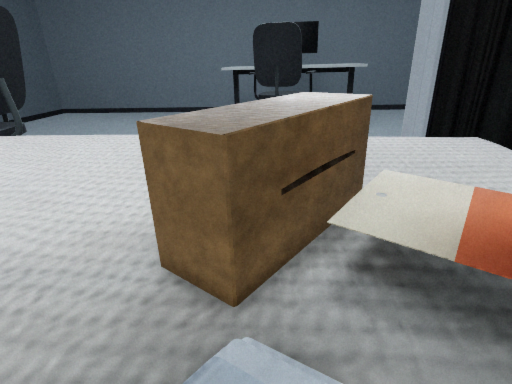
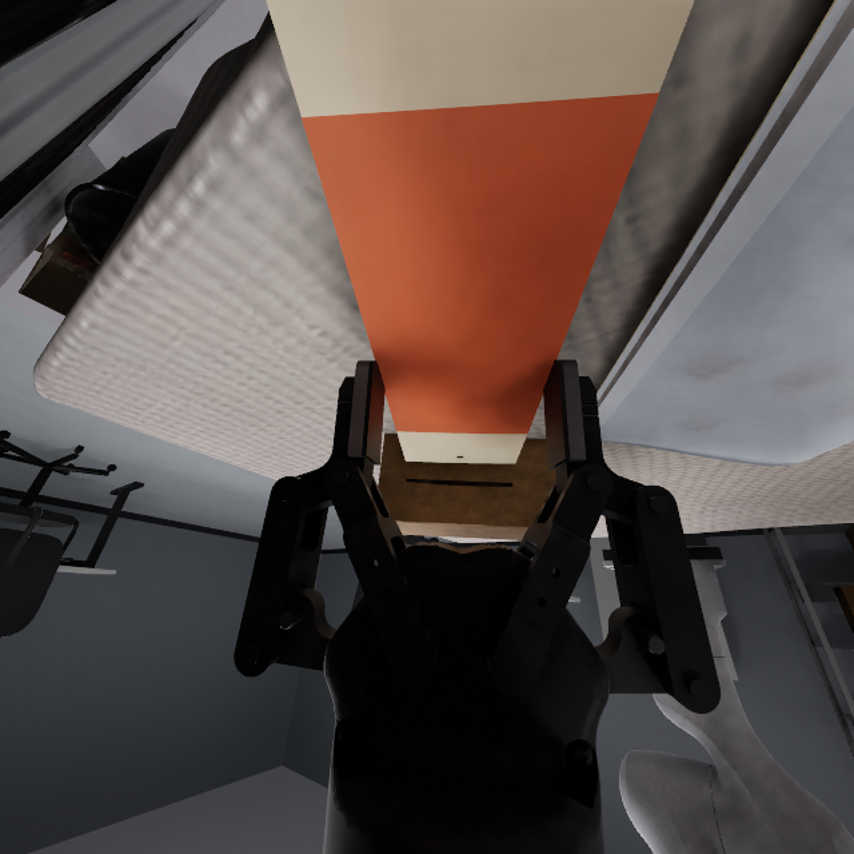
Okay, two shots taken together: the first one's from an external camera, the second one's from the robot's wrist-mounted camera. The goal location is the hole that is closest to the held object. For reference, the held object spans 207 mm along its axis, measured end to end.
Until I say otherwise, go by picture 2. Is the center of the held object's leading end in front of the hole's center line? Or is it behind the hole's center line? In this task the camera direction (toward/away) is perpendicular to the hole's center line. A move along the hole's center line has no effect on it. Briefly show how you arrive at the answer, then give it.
Picture 2: leading end at (459,462), hole at (458,483)
Picture 1: leading end at (360,190), hole at (324,167)
Let g be the gap along the axis, d the offset away from picture 2's camera, and s the offset to the right in picture 2
s ≈ -1.2 mm
In picture 2 it looks 12.7 mm out along the axis: 0.32 g + 0.95 d + 0.01 s = 12.7
In picture 1 it looks 17.0 mm out along the axis: 0.91 g + 0.1 d - 0.41 s = 17.0
Solving: g = 17.3 mm, d = 7.5 mm
So: behind
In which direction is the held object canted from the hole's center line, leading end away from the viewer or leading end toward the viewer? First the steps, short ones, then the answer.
If it were straight, the held object would be seen about 22° from end-on
It's seen about 24° from end-on
Its back end leans 24 - 22 = 2° away from the viewer, so its leading end points toward the viewer
So: toward
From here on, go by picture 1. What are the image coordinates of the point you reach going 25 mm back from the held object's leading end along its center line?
(424,206)
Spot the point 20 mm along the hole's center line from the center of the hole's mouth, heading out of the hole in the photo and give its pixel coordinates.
(368,175)
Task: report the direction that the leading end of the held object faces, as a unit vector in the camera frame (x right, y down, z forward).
[-0.80, -0.24, 0.55]
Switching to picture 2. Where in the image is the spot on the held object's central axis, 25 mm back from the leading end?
(460,444)
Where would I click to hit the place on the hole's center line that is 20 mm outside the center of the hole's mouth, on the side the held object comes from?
(460,472)
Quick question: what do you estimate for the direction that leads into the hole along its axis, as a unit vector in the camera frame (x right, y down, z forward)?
[0.04, 0.47, 0.88]
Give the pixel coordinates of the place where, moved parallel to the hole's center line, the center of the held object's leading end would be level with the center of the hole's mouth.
(458,472)
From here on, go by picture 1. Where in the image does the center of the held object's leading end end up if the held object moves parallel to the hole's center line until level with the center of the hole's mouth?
(324,182)
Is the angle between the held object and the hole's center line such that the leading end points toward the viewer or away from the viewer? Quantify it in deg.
2° toward
